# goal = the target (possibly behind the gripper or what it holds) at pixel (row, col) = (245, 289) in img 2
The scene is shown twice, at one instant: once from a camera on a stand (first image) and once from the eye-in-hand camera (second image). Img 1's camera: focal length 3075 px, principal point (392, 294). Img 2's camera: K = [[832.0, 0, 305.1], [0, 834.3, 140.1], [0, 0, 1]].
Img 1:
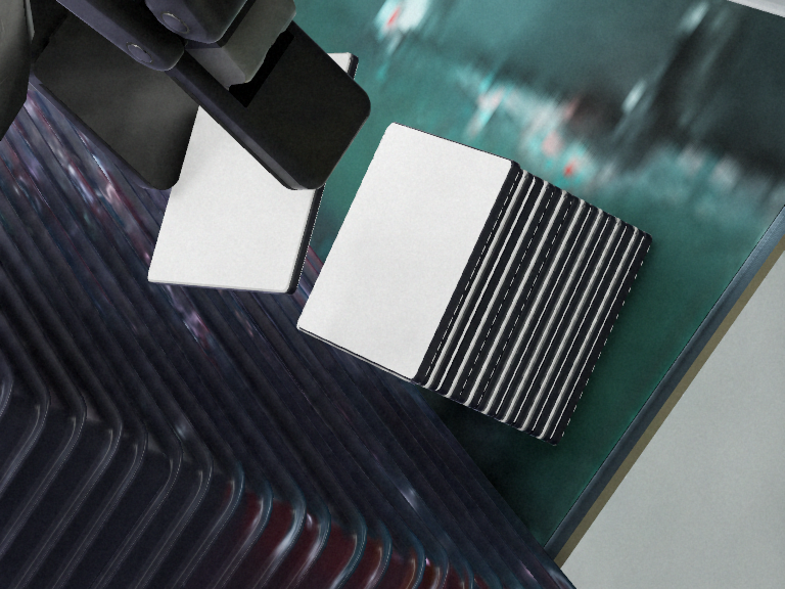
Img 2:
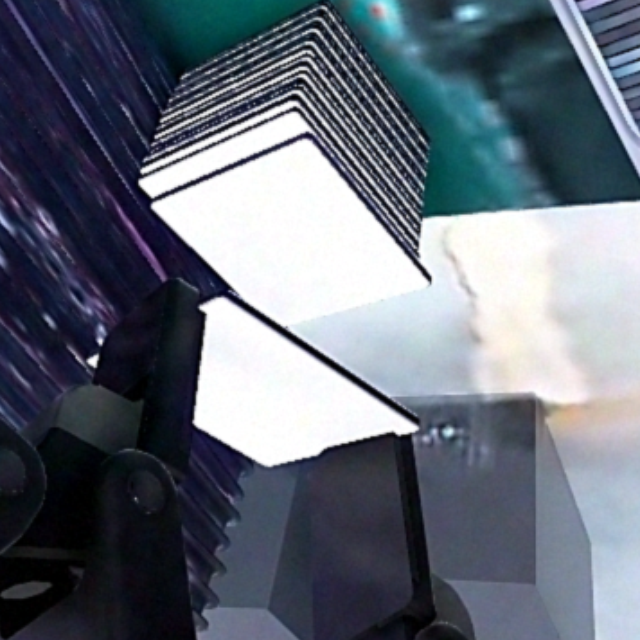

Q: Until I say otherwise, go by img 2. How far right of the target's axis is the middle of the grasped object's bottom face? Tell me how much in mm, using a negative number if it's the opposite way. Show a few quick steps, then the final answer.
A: Leading end at (250, 384), target at (289, 245)
Gap along the axis ≈ 35.5 mm
Pushed straight on, it lands at (291, 245)
Its miss has a component of 1.9 px right
Scale that way ≈ 4.53 px/mm
Offset = 1.9 / 4.53 = 0.4 mm
Final answer: 0.4
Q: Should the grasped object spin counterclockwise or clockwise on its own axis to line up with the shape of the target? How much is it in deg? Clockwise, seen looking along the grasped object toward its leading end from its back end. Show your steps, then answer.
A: Across its leading end, its midline runs from (149, 321) to (339, 439)
Matched to the target, that would run from (165, 316) to (323, 442)
So it's rolled about 11° counterclockwise
Final answer: 11° clockwise
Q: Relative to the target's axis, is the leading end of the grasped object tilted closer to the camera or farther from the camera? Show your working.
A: If it were straight, the grasped object would be seen about 59° from end-on
It's seen about 65° from end-on
Its back end leans 65 - 59 = 6° farther from the camera, so its leading end points closer to the camera
Final answer: Closer
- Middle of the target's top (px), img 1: (401, 246)
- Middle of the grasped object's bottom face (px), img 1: (255, 173)
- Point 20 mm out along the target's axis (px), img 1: (319, 206)
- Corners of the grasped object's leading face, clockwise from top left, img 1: (217, 60), (361, 56), (296, 296), (155, 284)
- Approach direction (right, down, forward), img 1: [0.77, 0.36, 0.52]
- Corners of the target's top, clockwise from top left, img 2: (145, 204), (308, 134), (434, 286), (274, 331)
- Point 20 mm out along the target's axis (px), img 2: (267, 318)
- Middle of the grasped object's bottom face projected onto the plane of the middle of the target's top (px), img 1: (402, 244)
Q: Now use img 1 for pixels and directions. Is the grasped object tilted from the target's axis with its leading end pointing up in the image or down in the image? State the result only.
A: Up
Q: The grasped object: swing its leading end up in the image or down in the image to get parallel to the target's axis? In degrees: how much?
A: 4° down
